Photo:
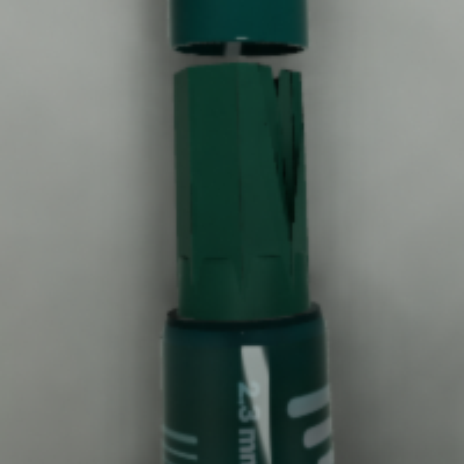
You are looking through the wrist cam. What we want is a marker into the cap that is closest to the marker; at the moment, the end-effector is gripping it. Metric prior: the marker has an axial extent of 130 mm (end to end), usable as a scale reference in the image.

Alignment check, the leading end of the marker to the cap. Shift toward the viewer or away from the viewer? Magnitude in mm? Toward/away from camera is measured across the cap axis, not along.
Hard to tell from this view: probably between 3 mm away and 15 mm away. I'd look again from closer, or from another side.

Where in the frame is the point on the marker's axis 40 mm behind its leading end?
[247, 406]

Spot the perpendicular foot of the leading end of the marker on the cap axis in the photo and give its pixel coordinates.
[239, 76]

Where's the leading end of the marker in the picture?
[238, 73]

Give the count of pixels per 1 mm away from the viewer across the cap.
0.8

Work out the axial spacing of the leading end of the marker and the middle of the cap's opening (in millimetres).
3 mm

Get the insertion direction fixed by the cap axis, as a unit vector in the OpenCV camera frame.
[-0.02, -1.00, -0.03]

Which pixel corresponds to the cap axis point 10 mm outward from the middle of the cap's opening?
[240, 127]

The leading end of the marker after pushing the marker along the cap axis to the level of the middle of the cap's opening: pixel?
[237, 45]

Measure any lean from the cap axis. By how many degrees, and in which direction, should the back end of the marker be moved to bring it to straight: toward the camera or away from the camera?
5°, away from the camera

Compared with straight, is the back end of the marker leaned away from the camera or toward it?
Toward the camera

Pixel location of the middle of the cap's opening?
[239, 49]

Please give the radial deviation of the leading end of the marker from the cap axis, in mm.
5 mm
